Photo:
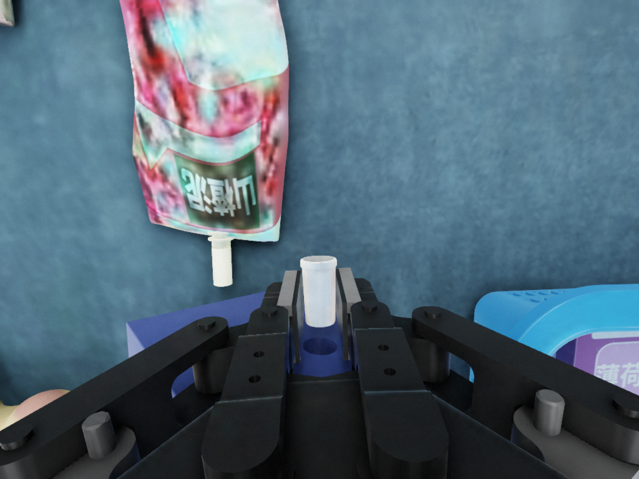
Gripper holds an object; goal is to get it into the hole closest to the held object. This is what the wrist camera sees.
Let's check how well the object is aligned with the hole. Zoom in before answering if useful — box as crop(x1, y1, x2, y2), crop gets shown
crop(260, 240, 410, 390)
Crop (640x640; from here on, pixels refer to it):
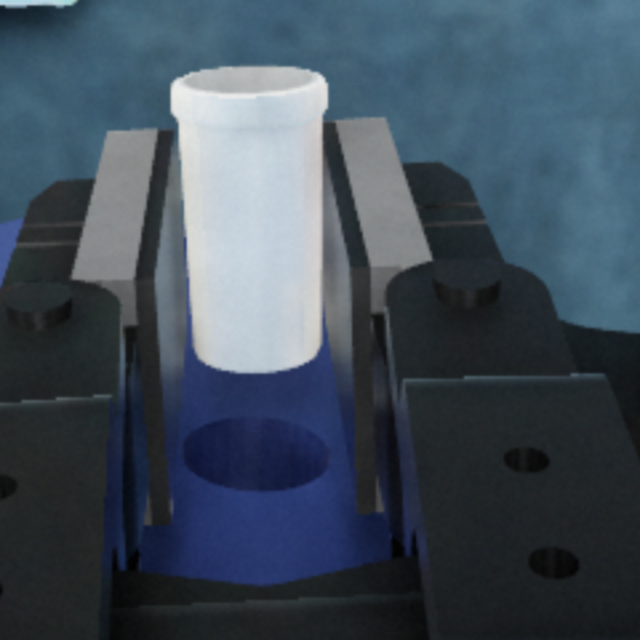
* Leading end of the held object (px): (257, 351)
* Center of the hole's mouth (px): (255, 452)
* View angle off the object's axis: 69°
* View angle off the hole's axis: 62°
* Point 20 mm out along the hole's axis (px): (264, 268)
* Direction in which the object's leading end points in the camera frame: [0.03, 0.99, 0.15]

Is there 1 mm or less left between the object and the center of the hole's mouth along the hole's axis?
No
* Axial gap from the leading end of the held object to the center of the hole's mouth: 12.0 mm

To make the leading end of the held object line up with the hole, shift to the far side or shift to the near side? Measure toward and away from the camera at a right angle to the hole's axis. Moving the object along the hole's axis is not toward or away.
Far side

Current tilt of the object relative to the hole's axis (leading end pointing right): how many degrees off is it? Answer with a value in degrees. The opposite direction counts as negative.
4

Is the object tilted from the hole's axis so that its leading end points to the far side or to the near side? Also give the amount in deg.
4° to the near side
